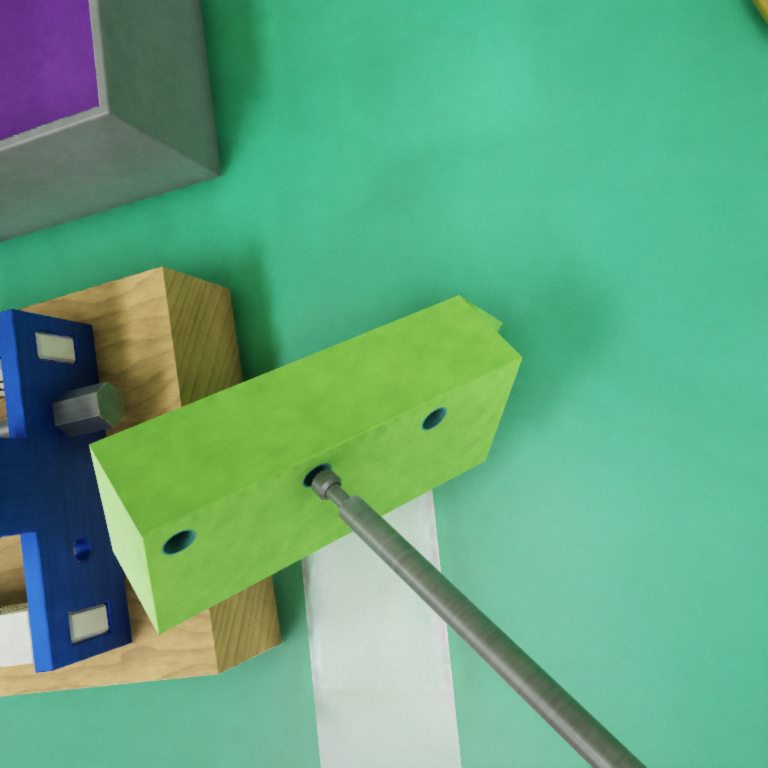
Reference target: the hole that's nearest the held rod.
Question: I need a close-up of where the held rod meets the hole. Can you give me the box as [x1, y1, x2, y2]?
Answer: [250, 460, 440, 650]
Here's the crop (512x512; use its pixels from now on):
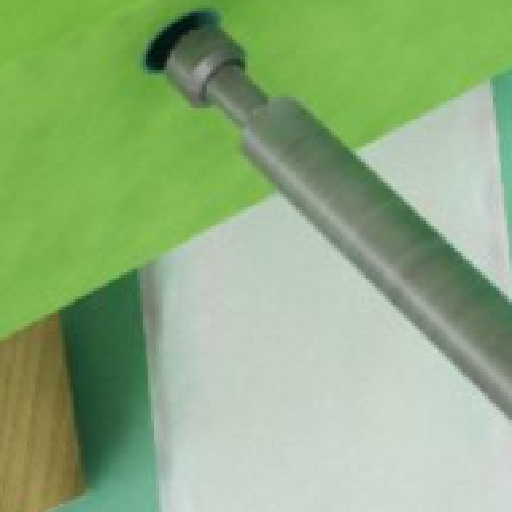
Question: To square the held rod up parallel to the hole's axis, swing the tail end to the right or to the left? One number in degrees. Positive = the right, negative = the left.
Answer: -8
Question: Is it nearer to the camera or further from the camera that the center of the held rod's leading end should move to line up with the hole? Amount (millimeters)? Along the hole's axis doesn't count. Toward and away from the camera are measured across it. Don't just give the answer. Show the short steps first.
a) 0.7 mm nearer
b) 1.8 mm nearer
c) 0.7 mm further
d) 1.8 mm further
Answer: Leading end at (189, 50), hole at (181, 41)
Gap along the axis ≈ 2.0 mm
Pushed straight in, it lands at (176, 32)
Its miss has a component of 10.3 px nearer to the camera
Scale that way ≈ 5.87 px/mm
Offset = 10.3 / 5.87 = 1.8 mm
=> d
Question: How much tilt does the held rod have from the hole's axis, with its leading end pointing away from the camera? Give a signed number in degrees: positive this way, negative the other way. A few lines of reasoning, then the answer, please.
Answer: If it were straight, the held rod would be seen about 63° from end-on
It's seen about 56° from end-on
Its tail end leans 63 - 56 = 7° nearer to the camera, so its leading end points further from the camera
=> 7
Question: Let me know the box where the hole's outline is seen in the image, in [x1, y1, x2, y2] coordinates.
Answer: [145, 12, 216, 71]
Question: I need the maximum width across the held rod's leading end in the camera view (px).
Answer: 77 px
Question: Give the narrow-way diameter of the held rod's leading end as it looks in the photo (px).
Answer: 43 px
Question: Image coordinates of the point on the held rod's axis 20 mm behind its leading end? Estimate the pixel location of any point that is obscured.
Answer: (352, 207)
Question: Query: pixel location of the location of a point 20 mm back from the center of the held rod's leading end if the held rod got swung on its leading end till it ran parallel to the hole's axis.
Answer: (333, 242)
